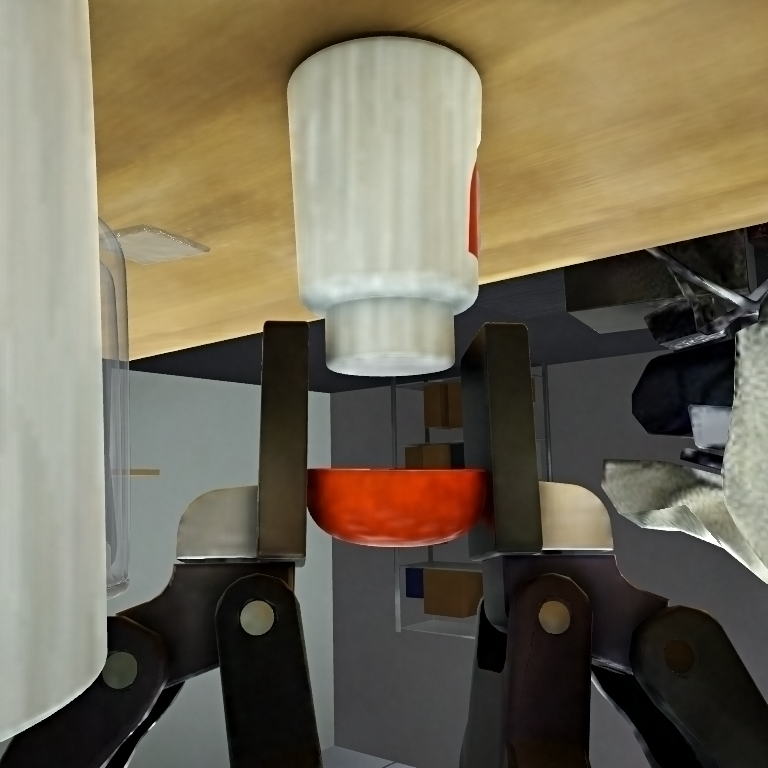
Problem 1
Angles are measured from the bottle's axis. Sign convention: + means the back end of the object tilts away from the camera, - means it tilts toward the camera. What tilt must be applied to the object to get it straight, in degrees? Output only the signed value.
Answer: -2

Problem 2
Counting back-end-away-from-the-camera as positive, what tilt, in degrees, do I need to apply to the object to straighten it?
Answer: -2 degrees

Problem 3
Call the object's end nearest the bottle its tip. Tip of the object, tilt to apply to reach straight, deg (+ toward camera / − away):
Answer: -2°

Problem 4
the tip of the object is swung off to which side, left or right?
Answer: right

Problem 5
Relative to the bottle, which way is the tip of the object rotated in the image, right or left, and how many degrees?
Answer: Right, 2 degrees

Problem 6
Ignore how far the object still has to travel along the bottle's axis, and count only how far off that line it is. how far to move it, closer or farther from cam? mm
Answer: farther, 2.8 mm
